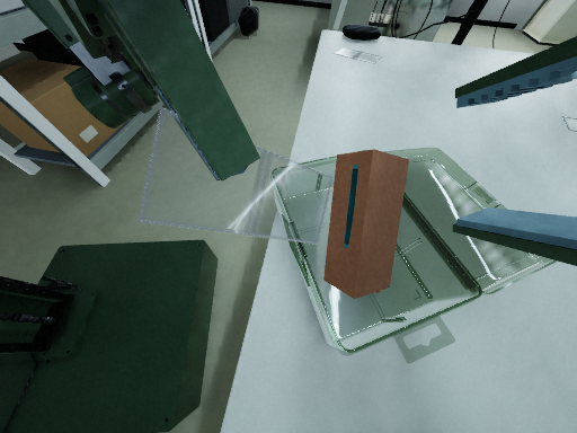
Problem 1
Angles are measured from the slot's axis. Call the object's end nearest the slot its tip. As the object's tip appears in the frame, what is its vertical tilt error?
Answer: Tip tilted down
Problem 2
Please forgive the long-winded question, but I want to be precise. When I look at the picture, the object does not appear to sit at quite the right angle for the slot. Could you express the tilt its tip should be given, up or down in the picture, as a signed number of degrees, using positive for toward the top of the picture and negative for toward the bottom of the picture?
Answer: +10°
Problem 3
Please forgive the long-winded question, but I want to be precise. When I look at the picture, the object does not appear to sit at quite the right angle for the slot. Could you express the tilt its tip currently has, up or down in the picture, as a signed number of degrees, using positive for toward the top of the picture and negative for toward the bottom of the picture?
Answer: -10°
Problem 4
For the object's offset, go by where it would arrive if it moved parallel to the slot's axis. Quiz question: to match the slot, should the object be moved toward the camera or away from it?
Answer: Toward it
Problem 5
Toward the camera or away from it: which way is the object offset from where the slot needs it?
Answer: Away
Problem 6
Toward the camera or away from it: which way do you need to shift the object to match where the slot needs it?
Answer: Toward
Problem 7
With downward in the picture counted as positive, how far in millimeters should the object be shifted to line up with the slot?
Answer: -2.7 mm
